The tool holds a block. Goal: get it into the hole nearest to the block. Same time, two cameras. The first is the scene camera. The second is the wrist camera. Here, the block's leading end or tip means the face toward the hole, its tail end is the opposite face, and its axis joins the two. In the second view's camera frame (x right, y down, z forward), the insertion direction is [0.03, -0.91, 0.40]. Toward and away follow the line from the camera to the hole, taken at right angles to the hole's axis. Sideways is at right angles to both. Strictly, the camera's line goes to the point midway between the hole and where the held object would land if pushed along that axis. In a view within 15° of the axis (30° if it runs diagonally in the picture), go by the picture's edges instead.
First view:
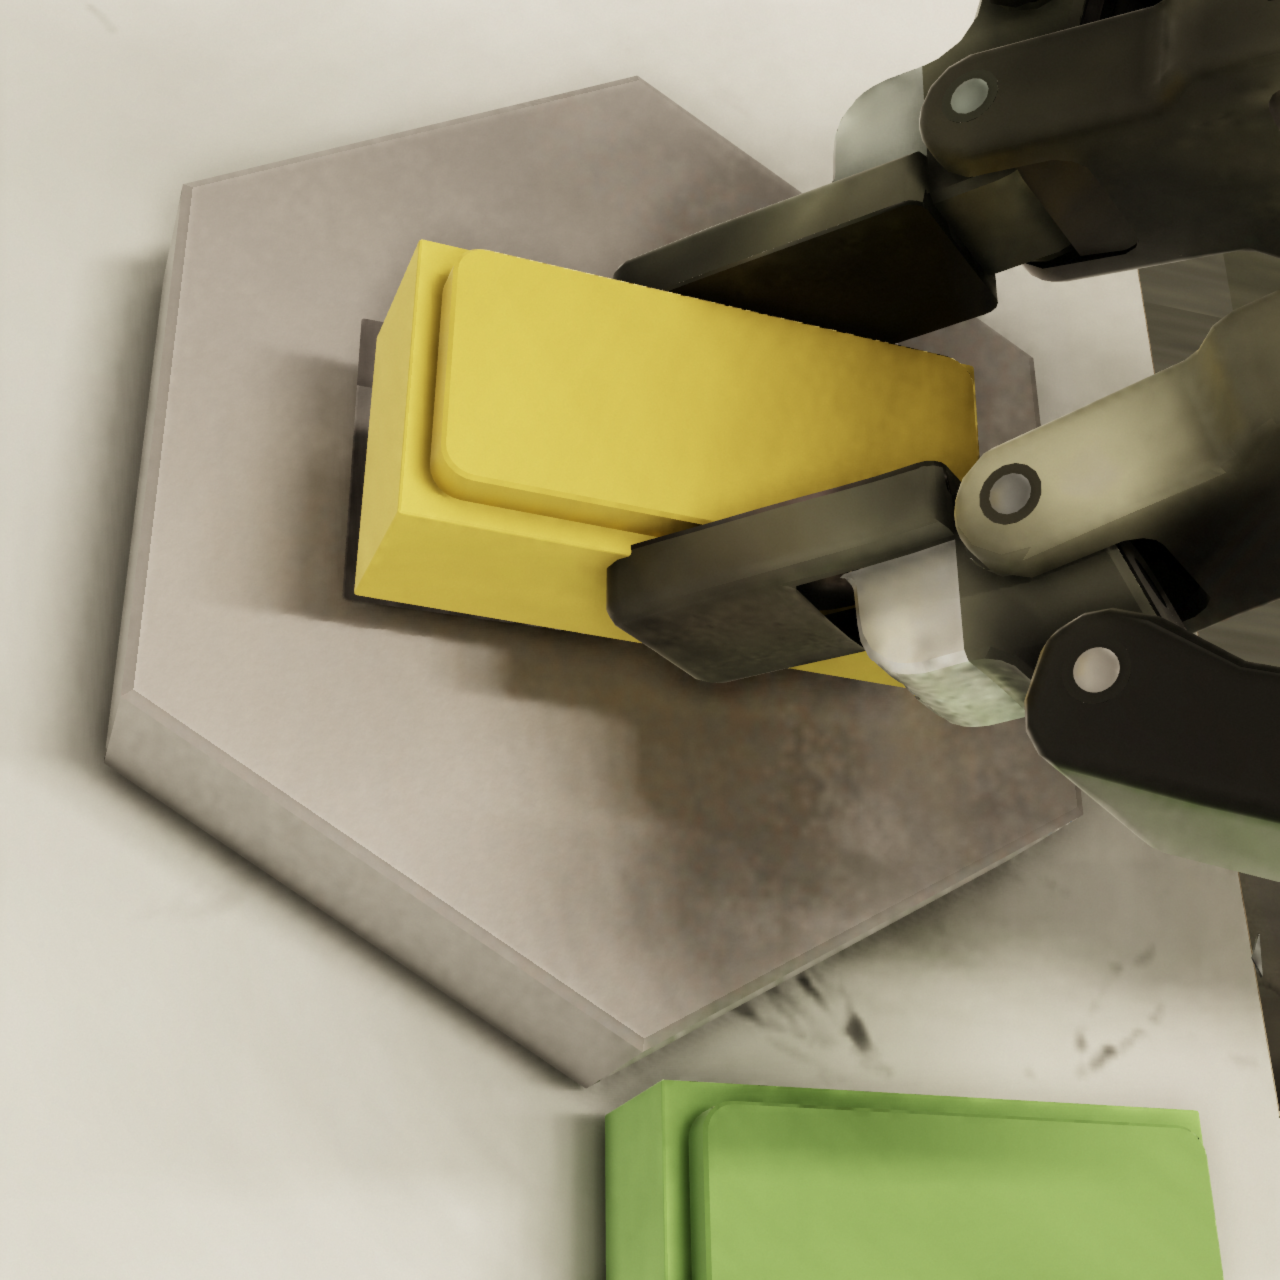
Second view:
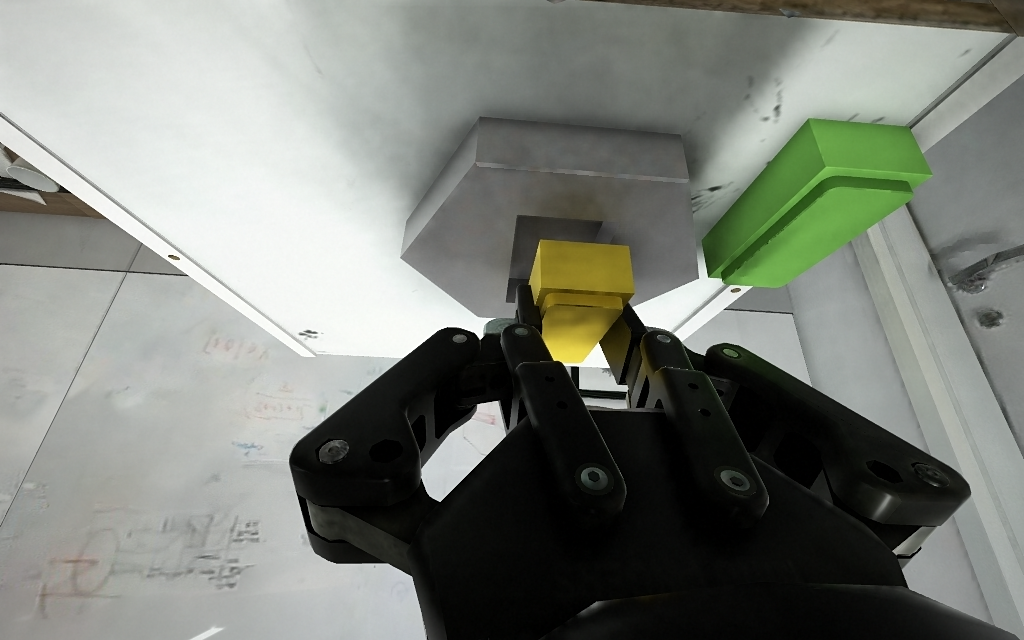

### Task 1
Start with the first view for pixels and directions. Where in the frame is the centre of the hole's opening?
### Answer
(641, 501)
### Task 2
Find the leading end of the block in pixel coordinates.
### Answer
(645, 515)
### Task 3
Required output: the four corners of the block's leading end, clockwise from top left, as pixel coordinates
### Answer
(376, 336), (895, 446), (906, 688), (353, 595)
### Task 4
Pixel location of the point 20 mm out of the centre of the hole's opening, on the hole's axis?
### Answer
(702, 416)
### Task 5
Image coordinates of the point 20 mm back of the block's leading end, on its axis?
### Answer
(712, 429)
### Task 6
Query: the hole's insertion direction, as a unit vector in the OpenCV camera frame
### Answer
[-0.33, 0.40, 0.85]
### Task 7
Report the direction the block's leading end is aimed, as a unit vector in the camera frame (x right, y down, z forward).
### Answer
[-0.35, 0.39, 0.86]
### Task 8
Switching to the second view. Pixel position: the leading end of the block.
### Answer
(565, 287)
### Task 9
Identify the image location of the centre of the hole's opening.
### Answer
(552, 269)
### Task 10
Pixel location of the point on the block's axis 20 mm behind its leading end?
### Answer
(567, 330)
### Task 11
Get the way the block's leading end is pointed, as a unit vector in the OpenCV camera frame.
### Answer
[0.02, -0.91, 0.42]
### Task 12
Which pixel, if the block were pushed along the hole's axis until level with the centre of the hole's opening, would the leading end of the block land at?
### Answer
(565, 272)
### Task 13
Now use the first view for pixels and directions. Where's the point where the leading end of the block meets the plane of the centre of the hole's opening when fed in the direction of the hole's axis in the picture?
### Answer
(625, 542)
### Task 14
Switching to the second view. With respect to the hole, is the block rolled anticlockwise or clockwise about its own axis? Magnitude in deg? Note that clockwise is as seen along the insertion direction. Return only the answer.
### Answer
Clockwise, 1°
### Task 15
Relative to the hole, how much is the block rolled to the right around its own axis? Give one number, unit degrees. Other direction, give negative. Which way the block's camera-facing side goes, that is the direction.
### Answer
1
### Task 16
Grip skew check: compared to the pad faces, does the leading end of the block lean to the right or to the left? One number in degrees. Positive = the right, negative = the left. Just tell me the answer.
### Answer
0
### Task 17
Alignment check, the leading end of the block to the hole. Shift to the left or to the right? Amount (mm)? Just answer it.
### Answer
Left, 5.3 mm
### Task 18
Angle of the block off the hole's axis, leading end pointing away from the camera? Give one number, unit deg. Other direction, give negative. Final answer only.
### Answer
1
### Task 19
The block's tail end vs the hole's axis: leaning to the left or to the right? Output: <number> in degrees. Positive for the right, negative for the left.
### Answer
1
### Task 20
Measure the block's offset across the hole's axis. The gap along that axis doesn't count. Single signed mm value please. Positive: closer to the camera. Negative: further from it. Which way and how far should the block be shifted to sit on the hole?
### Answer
3.0
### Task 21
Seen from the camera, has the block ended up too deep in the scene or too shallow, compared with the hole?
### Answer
Too deep
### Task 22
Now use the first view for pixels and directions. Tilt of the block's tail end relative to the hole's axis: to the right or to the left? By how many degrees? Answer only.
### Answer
Right, 1°
